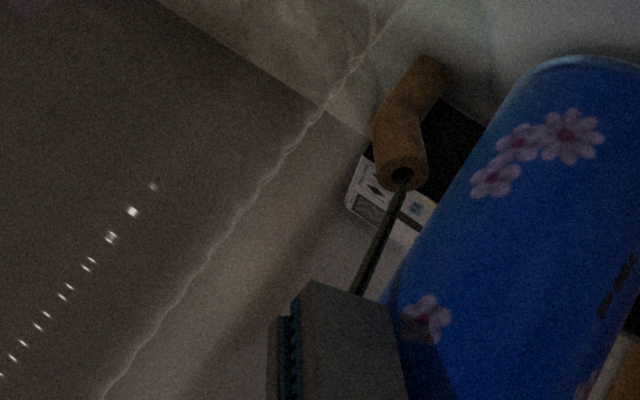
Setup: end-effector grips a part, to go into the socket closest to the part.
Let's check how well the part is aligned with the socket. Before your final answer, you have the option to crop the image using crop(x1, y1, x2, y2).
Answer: crop(360, 130, 490, 260)
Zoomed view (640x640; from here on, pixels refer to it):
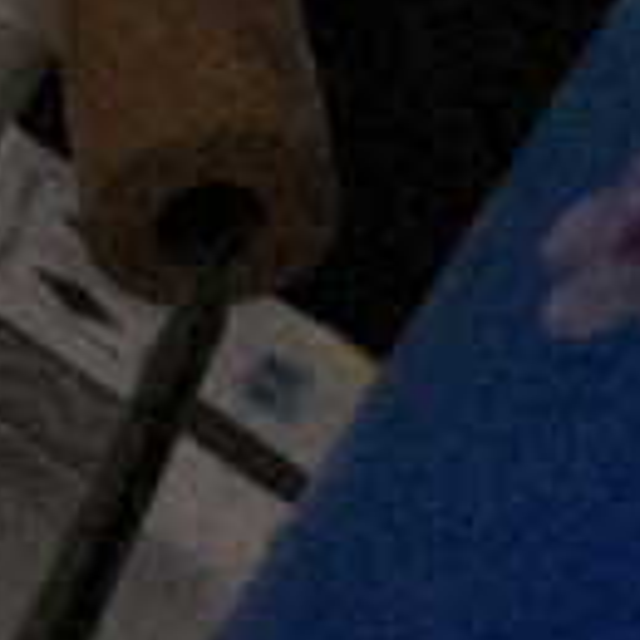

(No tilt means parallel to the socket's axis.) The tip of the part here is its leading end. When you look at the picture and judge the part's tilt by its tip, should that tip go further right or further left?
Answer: The tip should go further left.

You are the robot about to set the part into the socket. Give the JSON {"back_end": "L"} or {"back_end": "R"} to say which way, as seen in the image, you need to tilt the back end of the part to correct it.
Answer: {"back_end": "R"}

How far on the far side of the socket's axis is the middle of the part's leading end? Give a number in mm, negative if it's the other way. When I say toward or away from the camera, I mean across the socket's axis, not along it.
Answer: -5.5

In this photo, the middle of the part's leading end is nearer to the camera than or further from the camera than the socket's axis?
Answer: nearer

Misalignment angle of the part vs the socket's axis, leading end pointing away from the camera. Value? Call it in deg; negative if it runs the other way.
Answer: 24

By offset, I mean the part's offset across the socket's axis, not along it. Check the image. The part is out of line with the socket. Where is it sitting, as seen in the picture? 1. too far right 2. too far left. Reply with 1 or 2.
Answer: 1

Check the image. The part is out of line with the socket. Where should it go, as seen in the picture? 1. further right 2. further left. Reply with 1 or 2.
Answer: 2

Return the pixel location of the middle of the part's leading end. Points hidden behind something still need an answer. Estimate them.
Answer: (234, 236)

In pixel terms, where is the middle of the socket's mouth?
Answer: (211, 223)

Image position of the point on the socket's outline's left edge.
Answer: (152, 233)

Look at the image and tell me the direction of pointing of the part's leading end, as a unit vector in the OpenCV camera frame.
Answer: [0.32, -0.45, 0.84]

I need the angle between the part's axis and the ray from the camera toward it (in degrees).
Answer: 27

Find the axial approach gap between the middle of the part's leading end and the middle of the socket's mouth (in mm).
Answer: 7.3

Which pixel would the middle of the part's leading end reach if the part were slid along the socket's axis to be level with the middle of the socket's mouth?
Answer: (223, 173)
